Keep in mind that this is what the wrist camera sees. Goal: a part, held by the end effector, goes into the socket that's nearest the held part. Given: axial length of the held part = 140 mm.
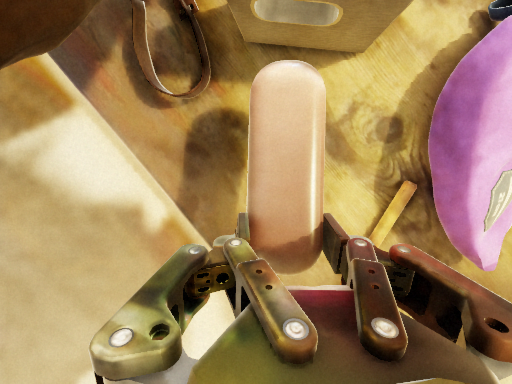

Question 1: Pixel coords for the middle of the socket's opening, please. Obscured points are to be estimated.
(295, 12)
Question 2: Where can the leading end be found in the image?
(288, 65)
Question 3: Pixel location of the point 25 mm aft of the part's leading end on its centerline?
(287, 101)
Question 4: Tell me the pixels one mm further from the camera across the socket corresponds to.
0.7
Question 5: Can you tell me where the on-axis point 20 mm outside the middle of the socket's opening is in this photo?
(290, 46)
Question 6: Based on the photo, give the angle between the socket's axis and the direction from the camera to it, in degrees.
68
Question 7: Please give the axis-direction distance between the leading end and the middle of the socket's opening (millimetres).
32.3
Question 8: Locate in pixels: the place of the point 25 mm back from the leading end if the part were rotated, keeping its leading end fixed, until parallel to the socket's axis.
(282, 103)
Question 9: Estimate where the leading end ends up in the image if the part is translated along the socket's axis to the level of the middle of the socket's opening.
(295, 11)
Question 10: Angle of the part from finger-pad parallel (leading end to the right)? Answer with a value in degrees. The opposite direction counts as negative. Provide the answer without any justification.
1
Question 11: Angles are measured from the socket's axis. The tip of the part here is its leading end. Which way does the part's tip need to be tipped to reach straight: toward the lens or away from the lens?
Toward the lens, by 15°.
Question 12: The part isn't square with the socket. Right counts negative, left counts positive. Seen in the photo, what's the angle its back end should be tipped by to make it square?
6°
